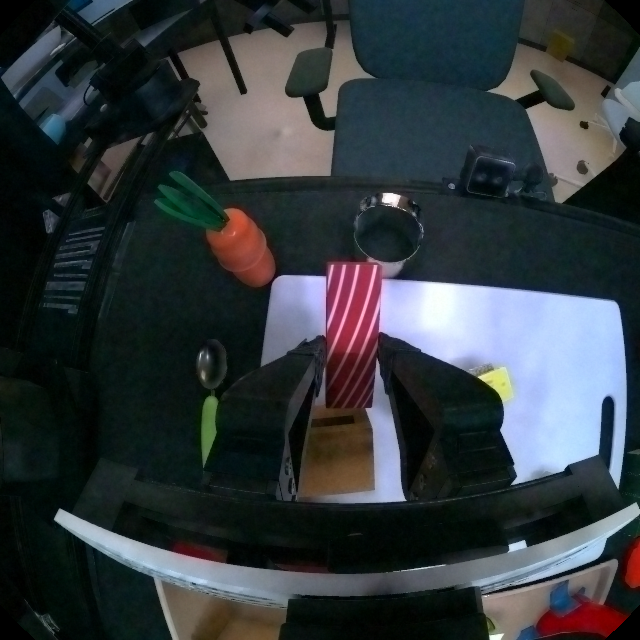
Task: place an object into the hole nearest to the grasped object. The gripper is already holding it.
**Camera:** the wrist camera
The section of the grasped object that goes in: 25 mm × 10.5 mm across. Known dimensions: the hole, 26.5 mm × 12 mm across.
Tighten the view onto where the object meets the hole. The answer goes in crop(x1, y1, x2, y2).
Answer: crop(150, 170, 450, 470)
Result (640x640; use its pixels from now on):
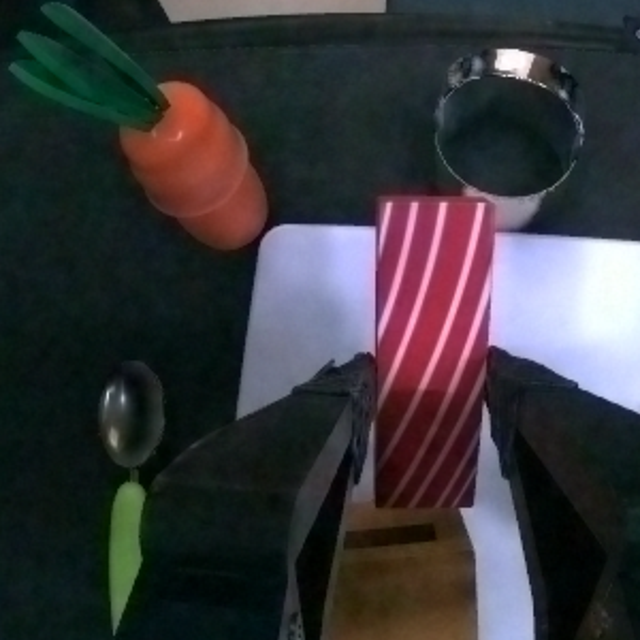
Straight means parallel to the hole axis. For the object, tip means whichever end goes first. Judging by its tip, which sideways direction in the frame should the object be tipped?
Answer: Right
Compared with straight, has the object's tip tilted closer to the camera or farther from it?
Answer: Farther from the camera.
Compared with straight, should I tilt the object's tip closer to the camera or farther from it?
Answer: Closer to the camera.
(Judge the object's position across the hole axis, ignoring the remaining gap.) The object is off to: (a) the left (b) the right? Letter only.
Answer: b
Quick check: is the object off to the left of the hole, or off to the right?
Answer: It's off to the right.
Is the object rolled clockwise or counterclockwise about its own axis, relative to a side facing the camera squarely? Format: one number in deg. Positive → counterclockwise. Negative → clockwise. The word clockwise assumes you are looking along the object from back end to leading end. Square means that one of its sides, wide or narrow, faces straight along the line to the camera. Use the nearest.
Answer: 9
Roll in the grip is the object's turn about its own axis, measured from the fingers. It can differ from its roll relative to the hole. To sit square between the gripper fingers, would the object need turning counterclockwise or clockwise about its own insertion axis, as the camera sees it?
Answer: Clockwise
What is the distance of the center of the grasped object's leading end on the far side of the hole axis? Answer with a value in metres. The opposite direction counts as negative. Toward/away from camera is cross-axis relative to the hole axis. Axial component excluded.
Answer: -0.0097
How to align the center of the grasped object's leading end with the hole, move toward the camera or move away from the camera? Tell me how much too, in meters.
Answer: Away, 0.0097 m
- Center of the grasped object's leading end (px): (422, 498)
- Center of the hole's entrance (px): (387, 536)
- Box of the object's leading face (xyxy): [372, 485, 473, 511]
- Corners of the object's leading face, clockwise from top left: (372, 488), (466, 485), (473, 508), (375, 511)
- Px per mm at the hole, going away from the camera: 1.5
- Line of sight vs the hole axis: 64°
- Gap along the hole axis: 0.0145 m
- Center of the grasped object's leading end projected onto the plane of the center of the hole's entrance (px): (426, 548)
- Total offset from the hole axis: 0.0140 m
